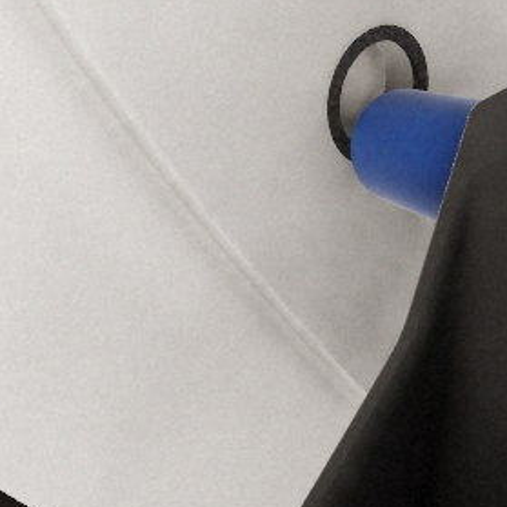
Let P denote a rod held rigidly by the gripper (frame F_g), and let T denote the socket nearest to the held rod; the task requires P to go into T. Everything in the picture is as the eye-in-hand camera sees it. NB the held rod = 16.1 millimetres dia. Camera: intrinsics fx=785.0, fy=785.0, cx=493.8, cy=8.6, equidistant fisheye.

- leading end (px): (401, 145)

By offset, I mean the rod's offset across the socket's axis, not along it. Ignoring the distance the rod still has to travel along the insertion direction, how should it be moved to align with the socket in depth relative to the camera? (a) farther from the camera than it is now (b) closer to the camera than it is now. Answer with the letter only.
a
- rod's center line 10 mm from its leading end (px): (438, 155)

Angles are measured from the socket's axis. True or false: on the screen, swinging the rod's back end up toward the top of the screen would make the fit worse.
True

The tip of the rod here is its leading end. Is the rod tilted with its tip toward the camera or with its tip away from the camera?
It's tilted 20° with its tip away from the camera.
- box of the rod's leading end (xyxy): [349, 88, 449, 201]
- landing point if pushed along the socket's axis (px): (353, 129)
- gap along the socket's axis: 10 mm
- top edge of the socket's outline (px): (397, 42)
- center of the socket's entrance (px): (381, 96)
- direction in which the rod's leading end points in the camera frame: [-0.58, 0.01, 0.81]
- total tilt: 20 deg
